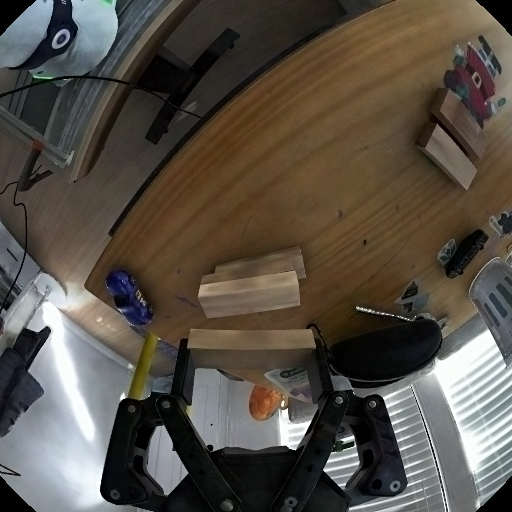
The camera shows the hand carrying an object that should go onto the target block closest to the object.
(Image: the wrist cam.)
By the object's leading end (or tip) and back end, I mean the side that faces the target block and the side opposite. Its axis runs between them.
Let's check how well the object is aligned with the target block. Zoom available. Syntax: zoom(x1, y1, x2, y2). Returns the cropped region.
zoom(140, 200, 340, 400)
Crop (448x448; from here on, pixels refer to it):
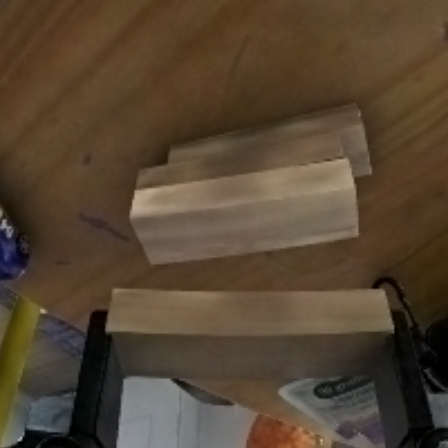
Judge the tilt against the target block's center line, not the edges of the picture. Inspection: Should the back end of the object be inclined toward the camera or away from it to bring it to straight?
The back end should be inclined 2° away from the camera.
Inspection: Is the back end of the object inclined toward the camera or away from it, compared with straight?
The back end is inclined 2° toward the camera.
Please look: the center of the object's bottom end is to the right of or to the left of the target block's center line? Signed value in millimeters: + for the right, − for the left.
0.1
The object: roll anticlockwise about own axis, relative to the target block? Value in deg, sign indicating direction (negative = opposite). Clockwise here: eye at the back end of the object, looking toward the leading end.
-12
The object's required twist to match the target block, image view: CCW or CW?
CCW
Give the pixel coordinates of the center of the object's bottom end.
[248, 317]
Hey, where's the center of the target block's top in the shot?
[246, 229]
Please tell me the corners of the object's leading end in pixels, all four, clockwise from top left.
[112, 287], [384, 287], [367, 335], [125, 336]
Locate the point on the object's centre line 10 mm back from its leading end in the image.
[249, 345]
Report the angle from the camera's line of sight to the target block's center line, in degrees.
47
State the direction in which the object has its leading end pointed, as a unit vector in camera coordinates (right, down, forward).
[-0.04, -0.55, 0.83]
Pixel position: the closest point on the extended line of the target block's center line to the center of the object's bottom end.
[248, 317]
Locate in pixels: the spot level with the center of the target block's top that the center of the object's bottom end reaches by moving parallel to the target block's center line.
[246, 229]
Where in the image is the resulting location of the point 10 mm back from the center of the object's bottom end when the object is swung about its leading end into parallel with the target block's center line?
[249, 346]
